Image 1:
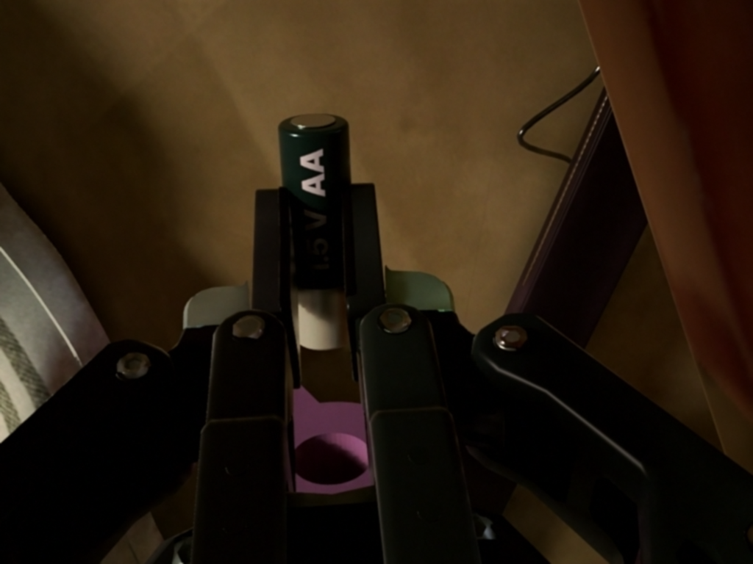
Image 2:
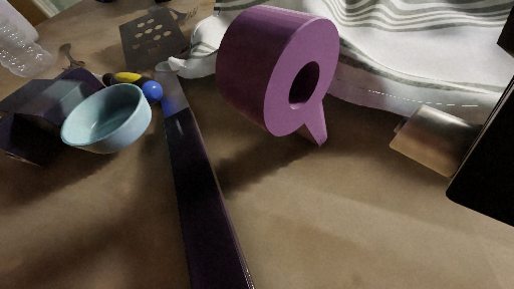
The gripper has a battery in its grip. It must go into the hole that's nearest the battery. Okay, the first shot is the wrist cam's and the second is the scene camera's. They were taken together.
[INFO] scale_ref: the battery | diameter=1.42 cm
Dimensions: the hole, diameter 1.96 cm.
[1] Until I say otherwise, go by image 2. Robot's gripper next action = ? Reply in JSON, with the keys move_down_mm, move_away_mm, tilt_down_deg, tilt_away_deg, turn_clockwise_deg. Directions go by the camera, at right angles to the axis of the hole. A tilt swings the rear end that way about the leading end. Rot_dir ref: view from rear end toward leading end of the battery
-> {"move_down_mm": 1.4, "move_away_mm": 1.6, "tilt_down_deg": -1, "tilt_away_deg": -1, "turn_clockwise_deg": 0}
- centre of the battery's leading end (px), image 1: [325, 340]
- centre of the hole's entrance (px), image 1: [331, 457]
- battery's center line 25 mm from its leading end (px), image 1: [319, 237]
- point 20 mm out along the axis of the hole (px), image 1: [327, 390]
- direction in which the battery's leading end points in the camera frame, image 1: [0.02, 0.89, 0.45]
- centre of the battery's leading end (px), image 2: [399, 123]
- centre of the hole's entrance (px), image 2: [304, 86]
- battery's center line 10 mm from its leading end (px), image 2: [438, 141]
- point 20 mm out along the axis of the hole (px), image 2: [351, 107]
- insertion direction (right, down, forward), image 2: [-0.68, -0.52, 0.52]
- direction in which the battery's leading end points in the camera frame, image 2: [-0.68, -0.54, 0.50]
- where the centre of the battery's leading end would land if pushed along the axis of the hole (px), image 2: [304, 82]
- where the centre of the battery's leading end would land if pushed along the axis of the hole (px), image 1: [332, 463]
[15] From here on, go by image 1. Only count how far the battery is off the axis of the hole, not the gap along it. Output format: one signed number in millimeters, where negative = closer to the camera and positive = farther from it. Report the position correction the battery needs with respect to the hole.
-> 2.1
